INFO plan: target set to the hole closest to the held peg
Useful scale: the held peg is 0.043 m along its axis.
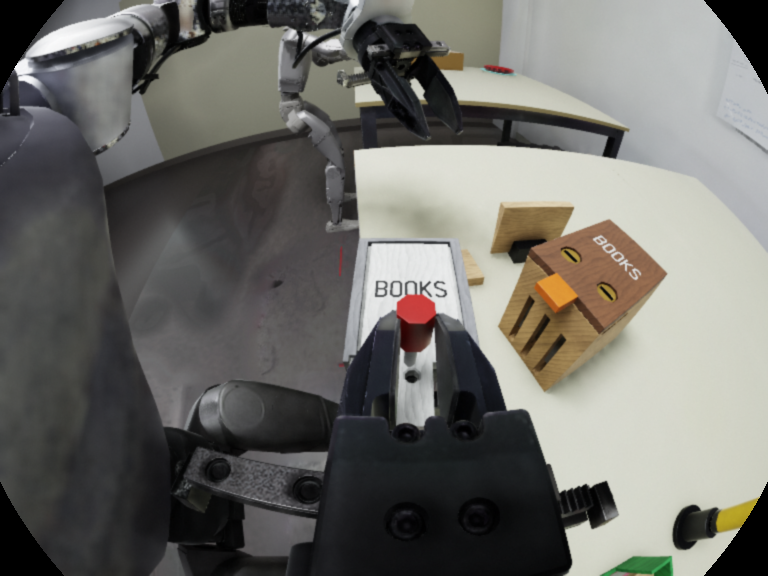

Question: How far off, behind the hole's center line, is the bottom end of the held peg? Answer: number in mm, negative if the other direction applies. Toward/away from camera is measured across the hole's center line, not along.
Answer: 3
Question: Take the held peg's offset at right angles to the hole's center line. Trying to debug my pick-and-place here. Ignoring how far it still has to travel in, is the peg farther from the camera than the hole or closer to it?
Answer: Farther
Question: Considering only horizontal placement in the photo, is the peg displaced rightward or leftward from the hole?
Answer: It's displaced leftward.
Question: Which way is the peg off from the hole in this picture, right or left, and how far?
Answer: Left, 2 mm
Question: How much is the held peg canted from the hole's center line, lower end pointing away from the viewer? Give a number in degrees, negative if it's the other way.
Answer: -4
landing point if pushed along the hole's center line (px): (408, 371)
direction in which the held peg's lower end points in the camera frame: [0.00, 0.71, 0.71]
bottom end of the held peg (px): (409, 364)
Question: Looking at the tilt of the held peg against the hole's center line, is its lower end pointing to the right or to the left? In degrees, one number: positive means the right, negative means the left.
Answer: -2
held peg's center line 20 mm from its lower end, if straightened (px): (410, 344)
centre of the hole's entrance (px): (411, 375)
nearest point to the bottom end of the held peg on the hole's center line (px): (412, 369)
